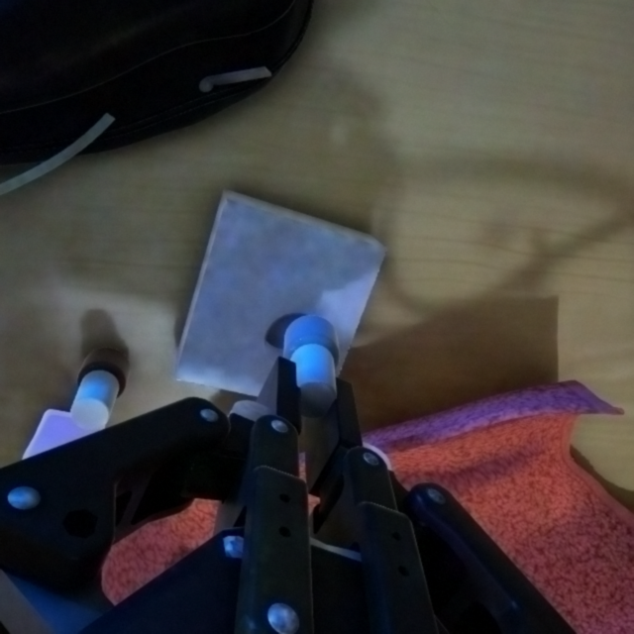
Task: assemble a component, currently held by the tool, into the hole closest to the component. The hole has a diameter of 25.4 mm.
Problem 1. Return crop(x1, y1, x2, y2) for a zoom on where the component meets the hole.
crop(140, 220, 360, 440)
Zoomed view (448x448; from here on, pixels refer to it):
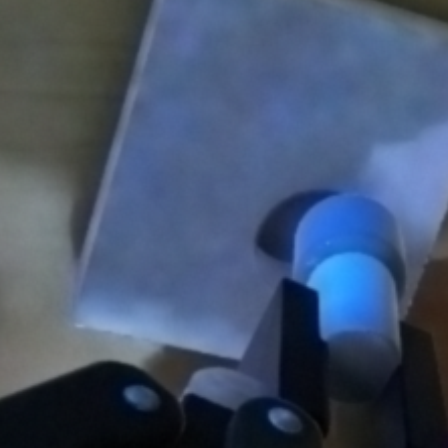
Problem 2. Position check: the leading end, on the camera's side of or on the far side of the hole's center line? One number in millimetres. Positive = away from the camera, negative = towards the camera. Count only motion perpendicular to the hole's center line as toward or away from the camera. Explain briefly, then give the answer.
Leading end at [348, 240], hole at [315, 246]
Gap along the axis ≈ 23.9 mm
Pushed straight in, it lands at [328, 194]
Its miss has a component of 43.9 px towards the camera
Scale that way ≈ 4.44 px/mm
Offset = 43.9 / 4.44 = 9.9 mm
Answer: -9.9
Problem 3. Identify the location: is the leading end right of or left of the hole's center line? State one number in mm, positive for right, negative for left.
+6.5
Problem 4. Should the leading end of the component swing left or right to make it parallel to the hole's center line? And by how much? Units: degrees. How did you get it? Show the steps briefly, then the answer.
Leading end at [348, 240]
30 mm back along its center line: [352, 325]
If it were straight, that would be at [381, 313]
The difference has a component of 31.2 px left
At about 6.22 px/mm, that's 31.2 / 6.22 = 5.0 mm
Its back end leans asin(5.0 / 30) = 10° that way, so its leading end points right
Answer: left, 10 deg
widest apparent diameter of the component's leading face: 108 px
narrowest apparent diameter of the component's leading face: 96 px
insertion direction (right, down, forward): [-0.19, -0.36, 0.92]
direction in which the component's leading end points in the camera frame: [-0.03, -0.42, 0.90]
